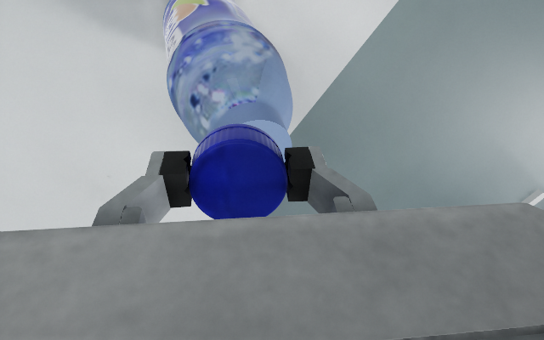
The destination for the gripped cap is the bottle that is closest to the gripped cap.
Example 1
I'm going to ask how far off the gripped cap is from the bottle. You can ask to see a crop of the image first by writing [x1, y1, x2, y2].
[150, 50, 360, 260]
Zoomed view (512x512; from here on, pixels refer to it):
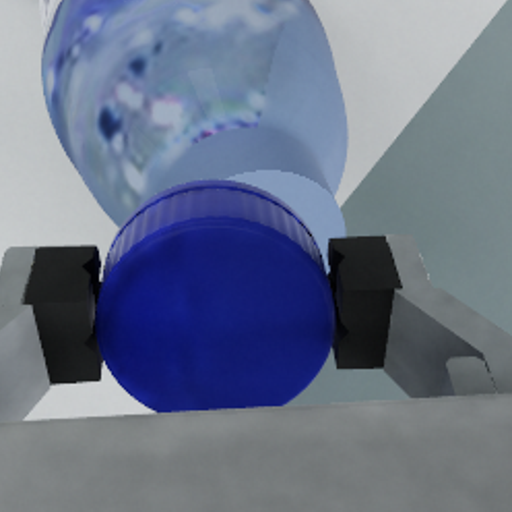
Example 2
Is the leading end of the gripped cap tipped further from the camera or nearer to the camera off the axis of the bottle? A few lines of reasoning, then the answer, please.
If it were straight, the gripped cap would be seen about 40° from end-on
It's seen about 26° from end-on
Its tail end leans 40 - 26 = 14° nearer to the camera, so its leading end points further from the camera
Final answer: further
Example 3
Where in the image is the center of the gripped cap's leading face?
[216, 283]
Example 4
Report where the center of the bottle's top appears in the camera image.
[260, 247]
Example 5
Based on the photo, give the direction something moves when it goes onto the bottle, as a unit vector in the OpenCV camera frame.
[-0.27, -0.62, 0.74]
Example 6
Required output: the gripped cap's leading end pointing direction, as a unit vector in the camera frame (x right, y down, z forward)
[-0.12, -0.45, 0.89]
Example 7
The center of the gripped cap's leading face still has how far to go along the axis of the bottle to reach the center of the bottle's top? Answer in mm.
5.4 mm
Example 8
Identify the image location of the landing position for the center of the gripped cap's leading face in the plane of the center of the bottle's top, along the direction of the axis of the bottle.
[210, 266]
